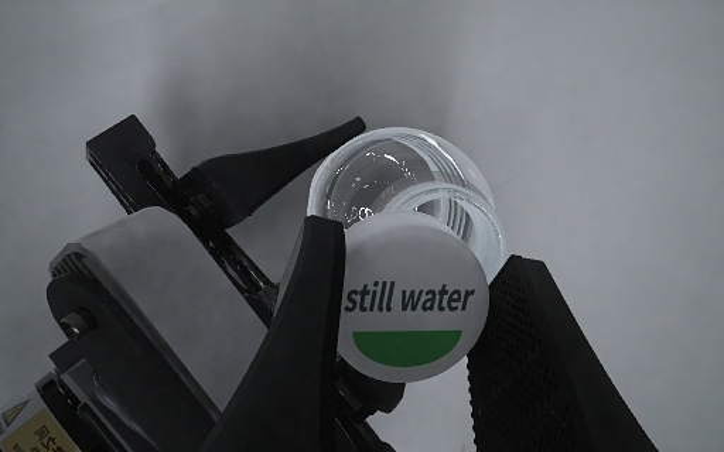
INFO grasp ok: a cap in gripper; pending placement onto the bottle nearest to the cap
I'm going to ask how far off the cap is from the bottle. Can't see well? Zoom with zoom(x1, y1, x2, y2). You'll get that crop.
zoom(70, 22, 500, 452)
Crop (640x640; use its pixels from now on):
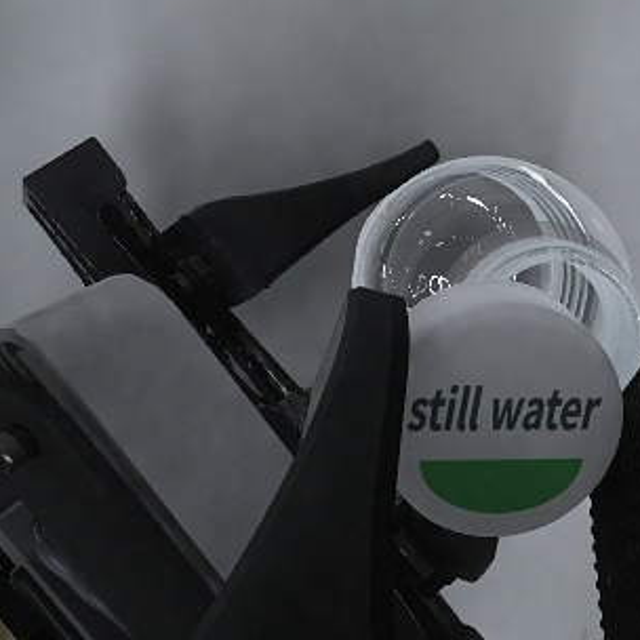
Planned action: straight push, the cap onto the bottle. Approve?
Not yet. Tilt the cap's back end 4.7° left and 8.8° up in the image, pivoting on its leading end. Move the cap 1.07 cm right and 0.65 cm up in the image. Then push it straight on.
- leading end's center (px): [485, 392]
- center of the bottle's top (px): [559, 340]
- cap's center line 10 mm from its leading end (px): [501, 420]
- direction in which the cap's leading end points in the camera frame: [-0.15, -0.25, 0.96]
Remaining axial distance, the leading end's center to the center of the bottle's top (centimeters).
Unclear when looking along the axis: probably 0.00 to 0.80 cm. A look from the side would settle it.
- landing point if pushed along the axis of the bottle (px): [481, 387]
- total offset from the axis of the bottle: 1.25 cm
